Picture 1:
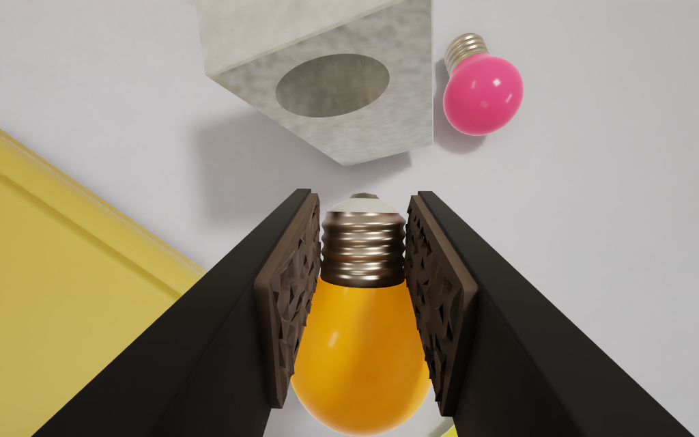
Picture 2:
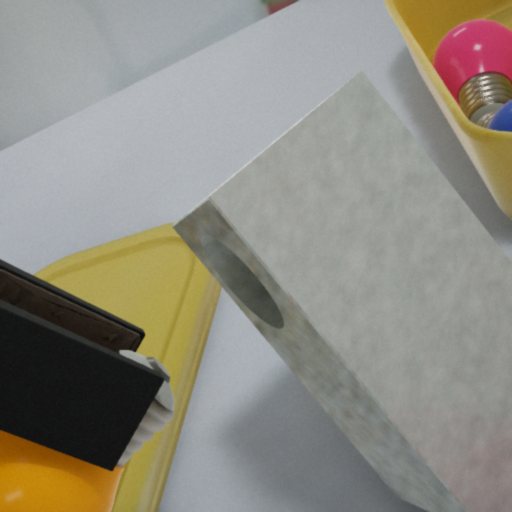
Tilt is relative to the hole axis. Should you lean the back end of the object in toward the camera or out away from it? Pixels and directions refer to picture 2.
toward

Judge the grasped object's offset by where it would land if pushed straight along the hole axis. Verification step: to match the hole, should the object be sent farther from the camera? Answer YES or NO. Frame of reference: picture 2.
YES

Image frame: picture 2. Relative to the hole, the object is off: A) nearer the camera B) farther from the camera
A

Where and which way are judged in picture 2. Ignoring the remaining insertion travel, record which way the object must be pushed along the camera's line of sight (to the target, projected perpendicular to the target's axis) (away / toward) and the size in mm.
Away, 3.0 mm

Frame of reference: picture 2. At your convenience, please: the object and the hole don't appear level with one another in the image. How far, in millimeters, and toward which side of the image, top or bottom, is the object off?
Toward the bottom, 2.8 mm

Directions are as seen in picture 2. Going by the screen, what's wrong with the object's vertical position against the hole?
It's low
